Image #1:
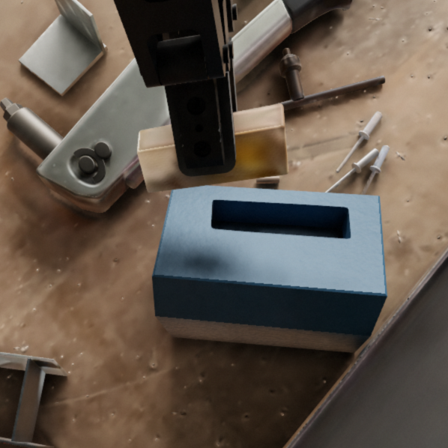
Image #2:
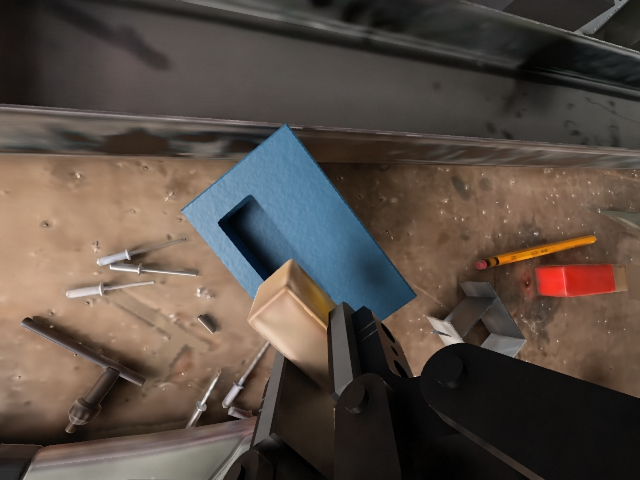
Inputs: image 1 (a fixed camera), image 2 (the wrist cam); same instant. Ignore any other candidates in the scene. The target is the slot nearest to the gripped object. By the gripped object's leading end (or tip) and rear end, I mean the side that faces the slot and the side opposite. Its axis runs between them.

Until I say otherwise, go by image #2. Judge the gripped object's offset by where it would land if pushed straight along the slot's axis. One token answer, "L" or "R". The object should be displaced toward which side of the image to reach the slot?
L
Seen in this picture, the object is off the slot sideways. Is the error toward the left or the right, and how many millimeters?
Toward the right, 28.7 mm
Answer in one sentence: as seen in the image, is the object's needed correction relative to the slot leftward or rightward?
Its needed correction is leftward.
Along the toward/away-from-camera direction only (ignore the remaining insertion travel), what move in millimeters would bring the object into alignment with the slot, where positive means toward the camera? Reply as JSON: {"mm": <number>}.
{"mm": 9.4}
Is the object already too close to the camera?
No
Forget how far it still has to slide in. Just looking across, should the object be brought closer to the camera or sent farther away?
closer
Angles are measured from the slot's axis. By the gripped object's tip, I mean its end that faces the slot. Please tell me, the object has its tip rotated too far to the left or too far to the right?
Too far to the left.
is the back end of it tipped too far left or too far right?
right
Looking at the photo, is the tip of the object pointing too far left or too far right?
It's pointing too far left.
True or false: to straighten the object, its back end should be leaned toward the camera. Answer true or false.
true
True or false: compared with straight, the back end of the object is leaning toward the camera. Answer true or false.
false
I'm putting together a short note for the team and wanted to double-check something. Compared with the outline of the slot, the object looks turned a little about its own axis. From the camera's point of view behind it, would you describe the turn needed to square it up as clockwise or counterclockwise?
Clockwise
